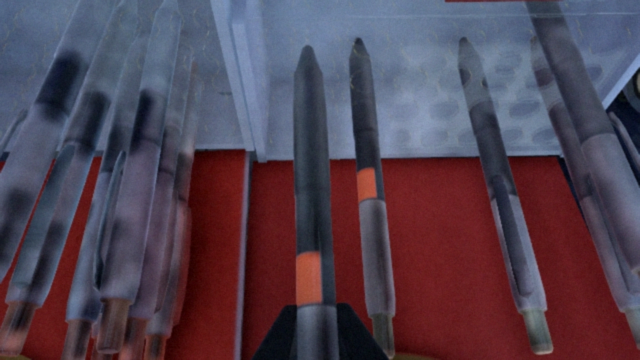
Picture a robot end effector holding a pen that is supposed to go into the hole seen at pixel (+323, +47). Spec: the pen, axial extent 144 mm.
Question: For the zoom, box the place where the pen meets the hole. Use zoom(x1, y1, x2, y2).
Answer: zoom(230, 10, 380, 160)
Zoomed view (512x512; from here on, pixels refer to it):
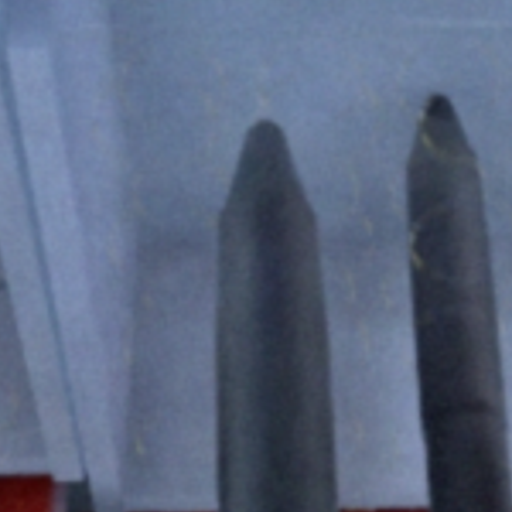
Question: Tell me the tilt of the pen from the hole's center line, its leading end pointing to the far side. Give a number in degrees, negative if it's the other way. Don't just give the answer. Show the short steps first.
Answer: If it were straight, the pen would be seen about 39° from end-on
It's seen about 44° from end-on
Its tail end leans 44 - 39 = 5° to the far side, so its leading end points to the near side
=> -5
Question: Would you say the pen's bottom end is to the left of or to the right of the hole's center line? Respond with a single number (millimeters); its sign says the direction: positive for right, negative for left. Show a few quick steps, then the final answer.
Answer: Leading end at (264, 128), hole at (318, 126)
Gap along the axis ≈ 3.4 mm
Pushed straight in, it lands at (264, 106)
Its miss has a component of 53.6 px left
Scale that way ≈ 9.6 px/mm
Offset = 53.6 / 9.6 = 5.6 mm
=> -5.6
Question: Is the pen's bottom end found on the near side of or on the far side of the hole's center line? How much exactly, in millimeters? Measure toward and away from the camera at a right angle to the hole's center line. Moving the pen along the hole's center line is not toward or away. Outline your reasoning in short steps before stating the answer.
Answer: Leading end at (264, 128), hole at (318, 126)
Gap along the axis ≈ 3.4 mm
Pushed straight in, it lands at (264, 106)
Its miss has a component of 22.2 px to the near side
Scale that way ≈ 7.85 px/mm
Offset = 22.2 / 7.85 = 2.8 mm
=> Near side, 2.8 mm
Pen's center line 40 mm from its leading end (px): (275, 454)
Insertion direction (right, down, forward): [-0.03, -0.82, 0.57]
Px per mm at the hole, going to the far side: 7.7
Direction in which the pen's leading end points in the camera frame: [-0.04, -0.87, 0.49]
